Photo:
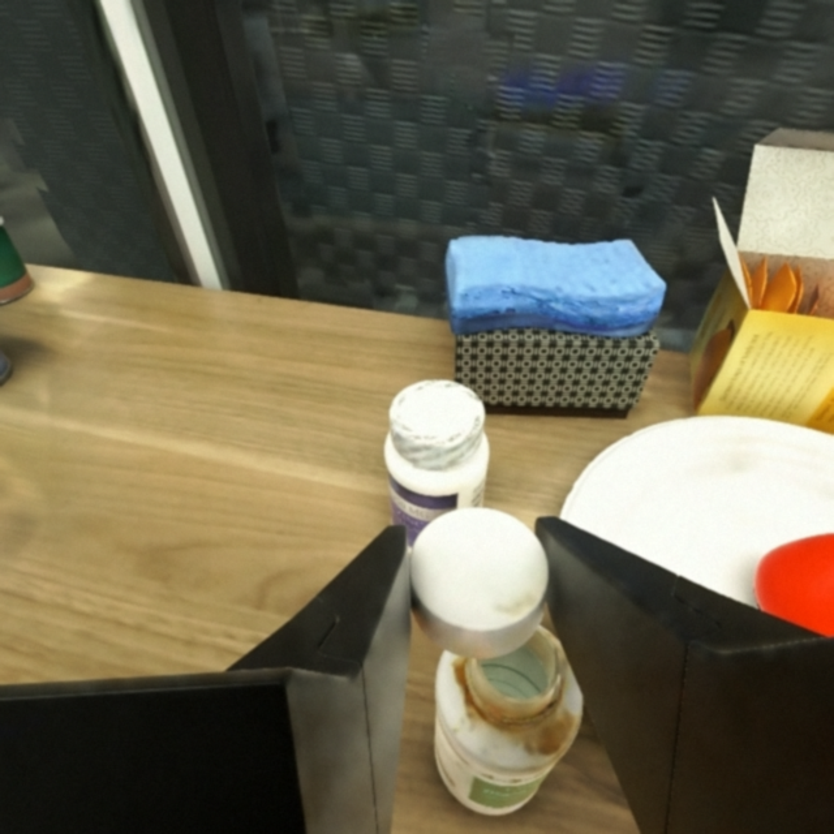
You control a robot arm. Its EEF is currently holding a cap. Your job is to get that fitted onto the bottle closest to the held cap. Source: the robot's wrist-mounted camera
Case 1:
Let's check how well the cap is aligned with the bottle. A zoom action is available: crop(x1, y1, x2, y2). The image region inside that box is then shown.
crop(290, 460, 630, 800)
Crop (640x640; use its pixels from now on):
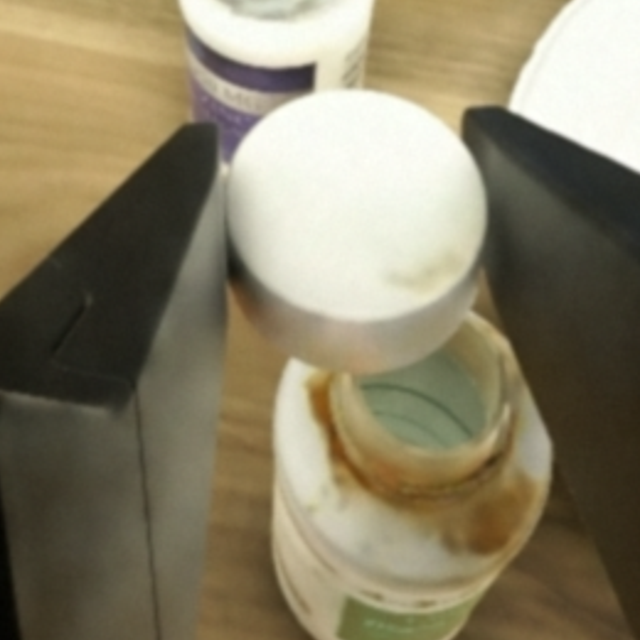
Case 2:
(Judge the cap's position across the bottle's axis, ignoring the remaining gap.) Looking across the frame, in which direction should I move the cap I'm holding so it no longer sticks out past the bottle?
To the right.
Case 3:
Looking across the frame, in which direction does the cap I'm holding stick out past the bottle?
To the left.
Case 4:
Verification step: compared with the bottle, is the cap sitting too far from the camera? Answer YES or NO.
NO
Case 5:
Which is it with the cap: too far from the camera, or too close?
Too close to the camera, 6 mm.
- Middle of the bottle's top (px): (428, 372)
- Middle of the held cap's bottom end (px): (350, 248)
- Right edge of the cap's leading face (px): (479, 282)
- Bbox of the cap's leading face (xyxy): [224, 142, 479, 376]
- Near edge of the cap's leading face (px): (317, 370)
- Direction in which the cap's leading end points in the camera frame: [0.05, 0.75, 0.67]
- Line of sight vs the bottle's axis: 22 deg
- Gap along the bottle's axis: 41 mm
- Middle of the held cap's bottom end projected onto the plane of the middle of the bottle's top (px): (332, 386)
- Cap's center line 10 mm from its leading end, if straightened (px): (356, 201)
